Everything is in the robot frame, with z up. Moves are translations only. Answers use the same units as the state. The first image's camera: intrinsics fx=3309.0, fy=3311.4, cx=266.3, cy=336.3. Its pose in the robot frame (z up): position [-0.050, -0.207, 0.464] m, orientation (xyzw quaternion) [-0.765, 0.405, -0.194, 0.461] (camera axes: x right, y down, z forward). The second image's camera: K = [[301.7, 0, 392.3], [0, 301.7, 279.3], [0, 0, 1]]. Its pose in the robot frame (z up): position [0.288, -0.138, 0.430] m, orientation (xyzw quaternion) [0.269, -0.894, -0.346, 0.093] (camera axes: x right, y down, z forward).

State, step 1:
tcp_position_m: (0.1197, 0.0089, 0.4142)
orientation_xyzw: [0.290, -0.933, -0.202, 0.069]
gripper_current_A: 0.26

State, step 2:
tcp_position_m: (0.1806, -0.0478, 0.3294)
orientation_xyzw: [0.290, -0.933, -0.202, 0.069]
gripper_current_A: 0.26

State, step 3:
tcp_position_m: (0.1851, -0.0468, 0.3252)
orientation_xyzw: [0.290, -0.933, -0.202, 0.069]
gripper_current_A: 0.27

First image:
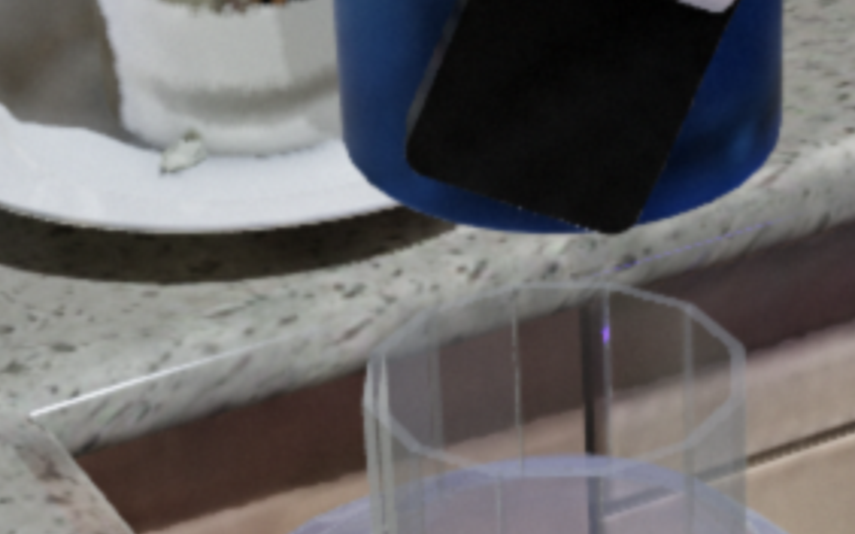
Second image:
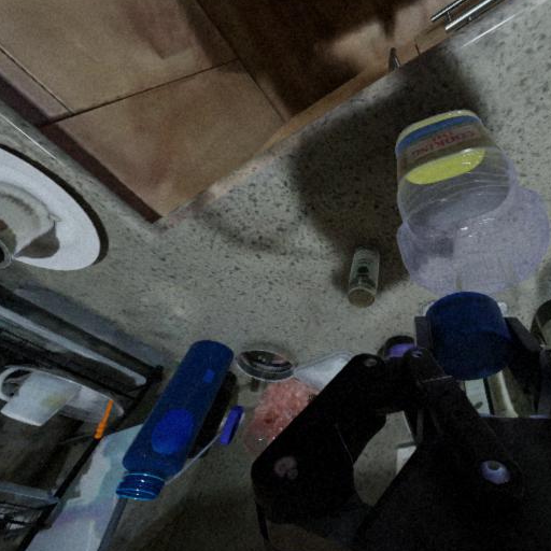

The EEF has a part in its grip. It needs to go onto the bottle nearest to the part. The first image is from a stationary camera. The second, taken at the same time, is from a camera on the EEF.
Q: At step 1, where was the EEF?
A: (0.1197, 0.0089, 0.4142)
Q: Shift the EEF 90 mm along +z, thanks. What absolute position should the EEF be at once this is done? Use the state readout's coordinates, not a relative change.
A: (0.1851, -0.0468, 0.4152)
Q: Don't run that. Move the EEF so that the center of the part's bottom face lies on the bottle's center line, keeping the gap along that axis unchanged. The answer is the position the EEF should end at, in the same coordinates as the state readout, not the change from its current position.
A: (0.1677, -0.0563, 0.3252)
